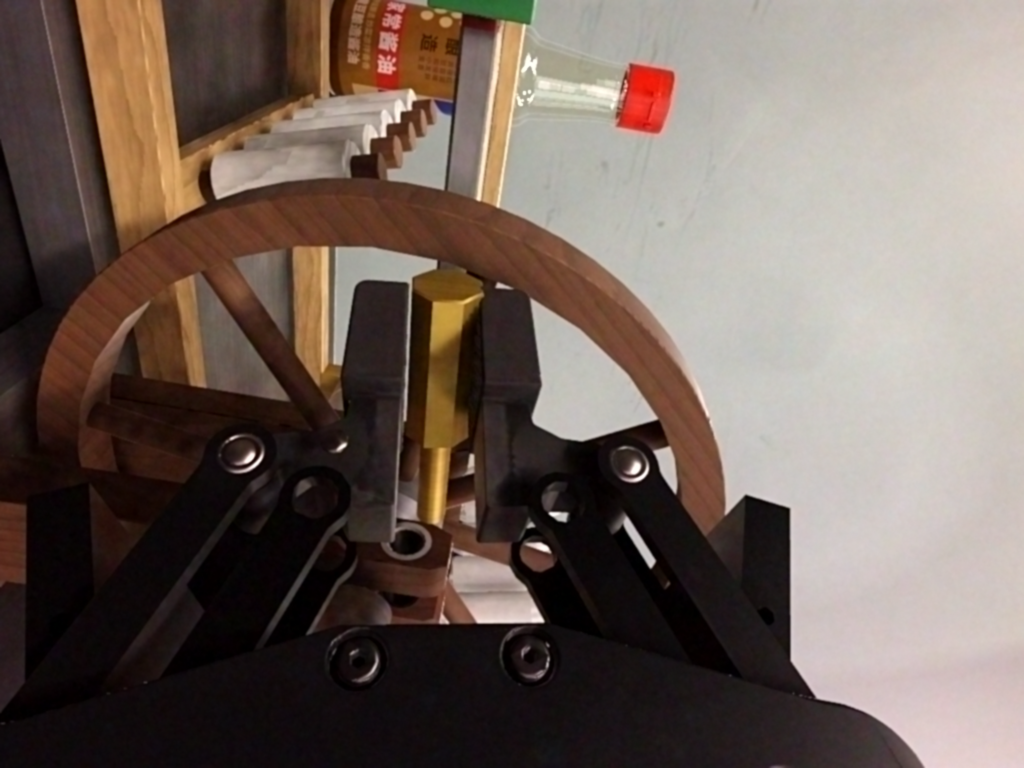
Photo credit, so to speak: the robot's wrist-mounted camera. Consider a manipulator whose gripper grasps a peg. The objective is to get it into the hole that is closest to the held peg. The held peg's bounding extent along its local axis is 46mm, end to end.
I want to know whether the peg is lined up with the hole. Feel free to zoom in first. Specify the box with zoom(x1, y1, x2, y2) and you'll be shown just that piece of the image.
zoom(290, 350, 500, 560)
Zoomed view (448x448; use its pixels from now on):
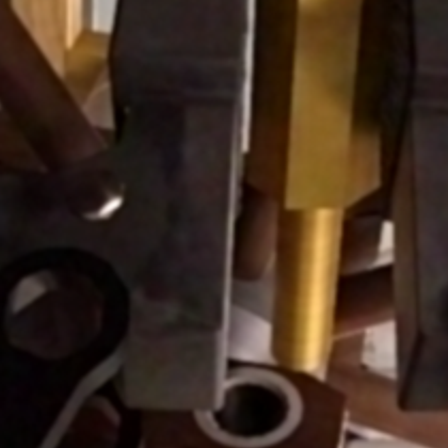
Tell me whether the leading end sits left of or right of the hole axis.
right
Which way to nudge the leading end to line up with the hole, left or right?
left
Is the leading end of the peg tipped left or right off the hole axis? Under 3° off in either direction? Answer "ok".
ok
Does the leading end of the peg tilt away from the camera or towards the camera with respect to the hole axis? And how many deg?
1° away
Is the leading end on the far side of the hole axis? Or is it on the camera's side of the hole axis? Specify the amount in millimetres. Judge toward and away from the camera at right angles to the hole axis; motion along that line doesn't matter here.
1.8 mm to the far side
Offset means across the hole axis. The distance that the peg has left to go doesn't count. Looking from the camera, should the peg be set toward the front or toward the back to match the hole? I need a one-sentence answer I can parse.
It should be set toward the front.
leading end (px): [299, 356]
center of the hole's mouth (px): [248, 407]
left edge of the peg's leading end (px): [269, 355]
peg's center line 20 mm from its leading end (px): [313, 169]
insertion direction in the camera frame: [-0.12, 0.83, 0.54]
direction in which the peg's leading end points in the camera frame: [-0.12, 0.82, 0.56]
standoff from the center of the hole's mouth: 4.4 mm
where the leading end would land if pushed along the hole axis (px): [296, 393]
